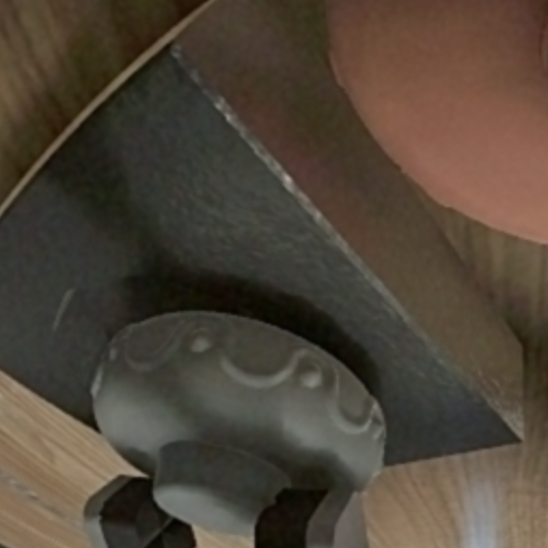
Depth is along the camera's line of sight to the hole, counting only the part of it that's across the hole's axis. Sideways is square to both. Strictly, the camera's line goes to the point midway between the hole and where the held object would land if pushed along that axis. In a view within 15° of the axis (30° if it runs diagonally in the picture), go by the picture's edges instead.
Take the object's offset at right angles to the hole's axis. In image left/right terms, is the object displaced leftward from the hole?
No
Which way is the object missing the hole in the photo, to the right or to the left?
It's missing it to the right.
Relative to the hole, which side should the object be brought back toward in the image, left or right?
Left
